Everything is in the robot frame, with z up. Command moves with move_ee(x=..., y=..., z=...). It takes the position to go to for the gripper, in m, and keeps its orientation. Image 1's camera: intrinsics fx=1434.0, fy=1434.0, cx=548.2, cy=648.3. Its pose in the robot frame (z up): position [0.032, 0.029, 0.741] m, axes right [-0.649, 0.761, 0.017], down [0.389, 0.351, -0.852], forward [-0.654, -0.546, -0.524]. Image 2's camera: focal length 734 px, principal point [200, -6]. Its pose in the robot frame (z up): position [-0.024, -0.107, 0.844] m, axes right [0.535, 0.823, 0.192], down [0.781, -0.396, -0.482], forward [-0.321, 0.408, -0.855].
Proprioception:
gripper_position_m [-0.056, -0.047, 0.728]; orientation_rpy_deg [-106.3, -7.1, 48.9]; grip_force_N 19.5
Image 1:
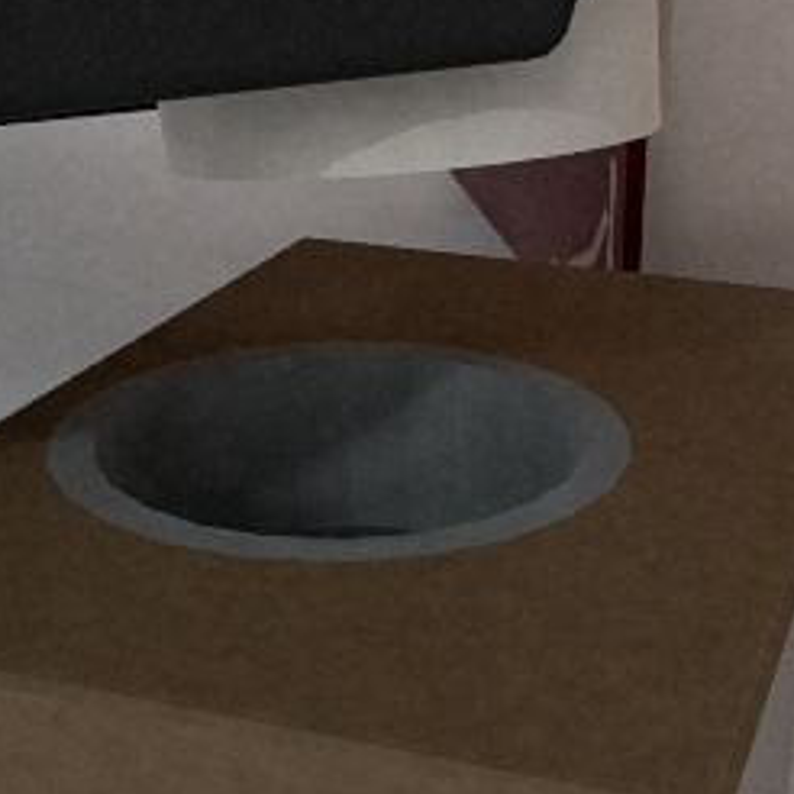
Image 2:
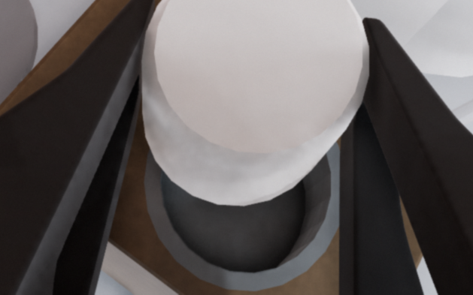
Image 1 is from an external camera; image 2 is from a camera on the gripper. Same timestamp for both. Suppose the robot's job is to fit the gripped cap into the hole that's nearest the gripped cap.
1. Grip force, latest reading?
19.5 N
